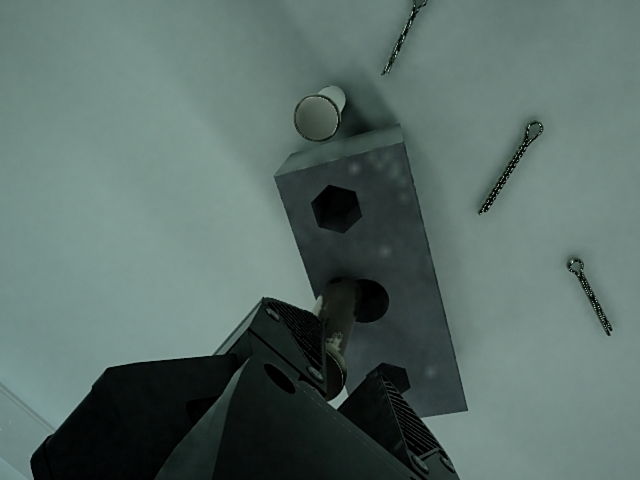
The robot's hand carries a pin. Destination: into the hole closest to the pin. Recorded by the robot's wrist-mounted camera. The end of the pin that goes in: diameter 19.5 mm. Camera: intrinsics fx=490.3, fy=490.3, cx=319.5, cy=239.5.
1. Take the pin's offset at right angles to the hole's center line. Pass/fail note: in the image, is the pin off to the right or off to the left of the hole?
Off to the left

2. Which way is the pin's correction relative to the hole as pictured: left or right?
Right

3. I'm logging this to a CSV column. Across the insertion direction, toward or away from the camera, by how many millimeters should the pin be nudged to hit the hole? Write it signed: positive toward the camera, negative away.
-3

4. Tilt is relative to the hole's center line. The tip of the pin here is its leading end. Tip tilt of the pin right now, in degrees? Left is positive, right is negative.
-6.8°

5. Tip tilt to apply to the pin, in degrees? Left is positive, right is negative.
+6.8°

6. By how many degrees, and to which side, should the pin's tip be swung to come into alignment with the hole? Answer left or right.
6.8 degrees, left
